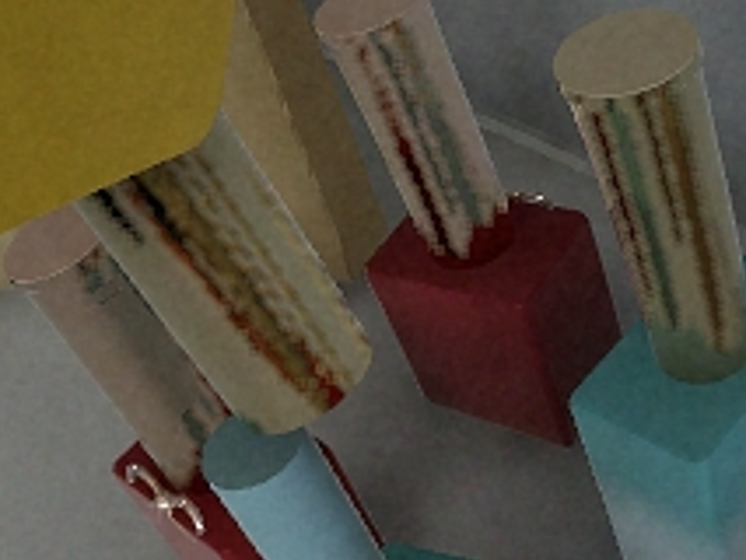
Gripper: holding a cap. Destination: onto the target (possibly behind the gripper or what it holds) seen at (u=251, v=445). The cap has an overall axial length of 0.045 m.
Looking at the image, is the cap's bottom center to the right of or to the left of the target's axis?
Right
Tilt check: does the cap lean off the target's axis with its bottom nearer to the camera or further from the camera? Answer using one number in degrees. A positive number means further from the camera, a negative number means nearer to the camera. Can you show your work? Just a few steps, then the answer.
If it were straight, the cap would be seen about 50° from end-on
It's seen about 62° from end-on
Its top leans 62 - 50 = 12° further from the camera, so its bottom points nearer to the camera
Final answer: -12
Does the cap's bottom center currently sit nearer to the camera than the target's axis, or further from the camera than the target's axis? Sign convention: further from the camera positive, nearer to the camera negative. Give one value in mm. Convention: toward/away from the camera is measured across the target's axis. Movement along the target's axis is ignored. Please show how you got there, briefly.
Bottom at (304, 380), target at (251, 445)
Gap along the axis ≈ 2.1 mm
Pushed straight on, it lands at (314, 397)
Its miss has a component of 7.5 px further from the camera
Scale that way ≈ 8.01 px/mm
Offset = 7.5 / 8.01 = 0.9 mm
Final answer: 0.9
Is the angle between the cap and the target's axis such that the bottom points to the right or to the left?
Right
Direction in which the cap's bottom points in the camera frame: [0.54, 0.71, 0.46]
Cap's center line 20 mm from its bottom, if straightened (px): (195, 194)
